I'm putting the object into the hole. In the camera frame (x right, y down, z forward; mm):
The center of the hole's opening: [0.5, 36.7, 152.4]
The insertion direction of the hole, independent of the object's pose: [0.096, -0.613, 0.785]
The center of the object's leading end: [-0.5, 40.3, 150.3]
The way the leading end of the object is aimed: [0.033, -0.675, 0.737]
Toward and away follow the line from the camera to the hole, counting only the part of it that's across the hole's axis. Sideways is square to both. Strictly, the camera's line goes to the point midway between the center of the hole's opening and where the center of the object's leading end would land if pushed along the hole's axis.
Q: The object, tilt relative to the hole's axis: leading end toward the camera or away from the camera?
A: Toward
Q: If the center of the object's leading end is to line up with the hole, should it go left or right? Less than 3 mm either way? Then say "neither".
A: neither
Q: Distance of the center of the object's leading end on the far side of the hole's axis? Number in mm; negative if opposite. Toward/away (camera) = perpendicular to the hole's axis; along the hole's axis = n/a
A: 1.6
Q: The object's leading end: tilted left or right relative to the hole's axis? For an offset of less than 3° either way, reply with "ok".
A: Left
